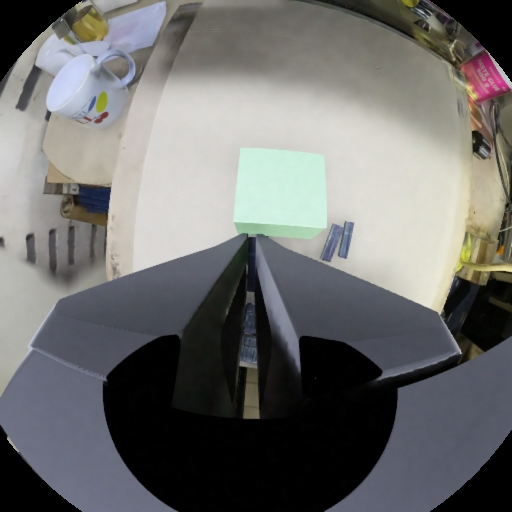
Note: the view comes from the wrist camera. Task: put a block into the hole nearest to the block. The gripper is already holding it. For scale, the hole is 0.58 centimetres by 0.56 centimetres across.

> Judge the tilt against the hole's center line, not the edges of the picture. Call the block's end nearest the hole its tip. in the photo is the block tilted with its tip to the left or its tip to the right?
left
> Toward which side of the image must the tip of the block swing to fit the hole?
Right
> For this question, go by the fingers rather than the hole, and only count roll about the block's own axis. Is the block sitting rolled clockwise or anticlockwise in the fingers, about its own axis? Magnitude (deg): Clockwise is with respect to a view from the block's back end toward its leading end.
Can't tell exactly from this view: probably between 33° clockwise and 7° anticlockwise. A closer look or another angle would help.
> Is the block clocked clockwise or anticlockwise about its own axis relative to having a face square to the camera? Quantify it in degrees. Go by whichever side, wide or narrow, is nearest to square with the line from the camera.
Can't tell exactly from this view: somewhere between 20° clockwise and 20° anticlockwise. I'd look again from closer, or from another side.
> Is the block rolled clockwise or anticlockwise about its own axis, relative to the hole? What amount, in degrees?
Unclear from this view: somewhere between 20° clockwise and 19° anticlockwise. I'd look again from closer, or from another side.
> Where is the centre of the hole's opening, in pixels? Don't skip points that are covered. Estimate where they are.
[252, 232]
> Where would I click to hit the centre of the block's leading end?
[252, 238]
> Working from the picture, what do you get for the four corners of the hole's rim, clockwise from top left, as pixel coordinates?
[246, 230], [259, 231], [259, 234], [246, 233]
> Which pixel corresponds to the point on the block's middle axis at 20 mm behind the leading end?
[254, 284]
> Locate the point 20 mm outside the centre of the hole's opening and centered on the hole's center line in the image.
[250, 276]
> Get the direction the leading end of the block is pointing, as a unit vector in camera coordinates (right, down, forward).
[-0.04, -0.99, 0.12]
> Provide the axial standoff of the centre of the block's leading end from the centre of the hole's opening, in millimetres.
3.2 mm
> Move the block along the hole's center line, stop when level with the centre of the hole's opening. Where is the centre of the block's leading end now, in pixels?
[252, 231]
